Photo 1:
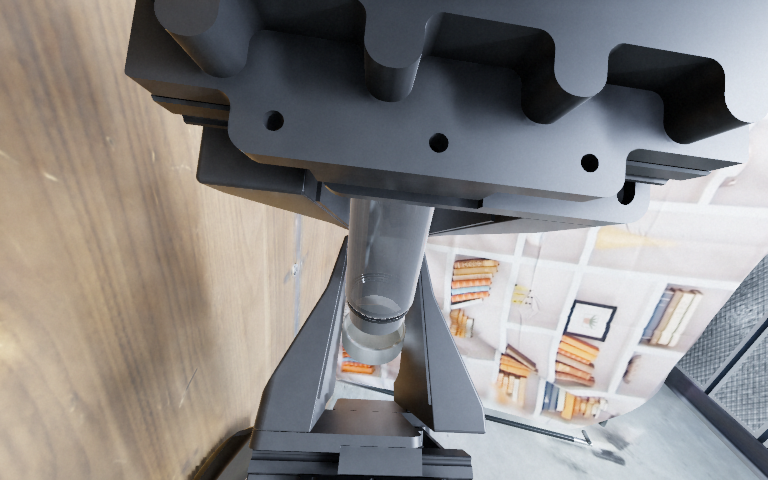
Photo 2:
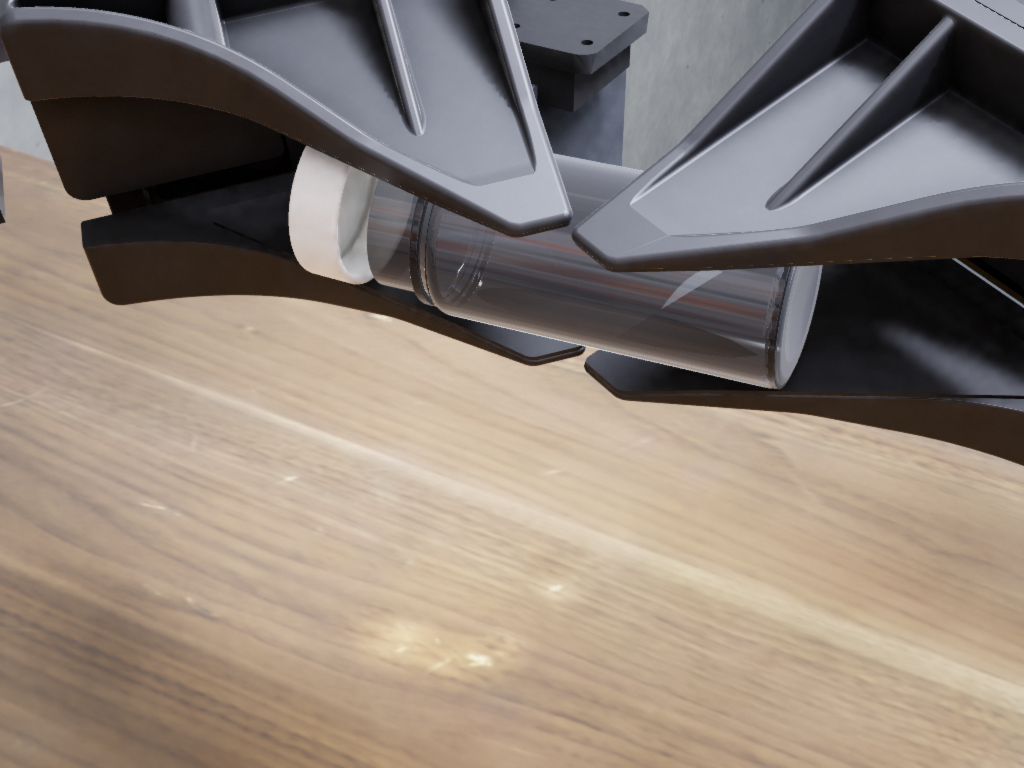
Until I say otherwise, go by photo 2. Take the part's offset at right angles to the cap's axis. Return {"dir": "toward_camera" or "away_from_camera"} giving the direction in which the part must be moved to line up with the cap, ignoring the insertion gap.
{"dir": "away_from_camera"}
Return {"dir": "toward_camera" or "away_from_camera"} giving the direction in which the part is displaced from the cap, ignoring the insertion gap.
{"dir": "toward_camera"}
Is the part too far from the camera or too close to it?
Too close to the camera, by 2 mm.
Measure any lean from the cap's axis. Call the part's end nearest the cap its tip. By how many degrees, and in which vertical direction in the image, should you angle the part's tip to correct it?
2° up
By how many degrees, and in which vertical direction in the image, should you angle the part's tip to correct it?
2° up
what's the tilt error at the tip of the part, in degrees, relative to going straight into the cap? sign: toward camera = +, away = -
+2°
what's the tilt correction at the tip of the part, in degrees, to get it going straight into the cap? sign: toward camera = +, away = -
-2°
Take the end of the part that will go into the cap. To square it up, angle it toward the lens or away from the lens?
Away from the lens
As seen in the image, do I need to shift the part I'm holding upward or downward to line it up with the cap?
upward
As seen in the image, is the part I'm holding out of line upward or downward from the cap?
downward
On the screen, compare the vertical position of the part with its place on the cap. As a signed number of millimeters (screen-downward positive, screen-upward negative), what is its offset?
+1 mm
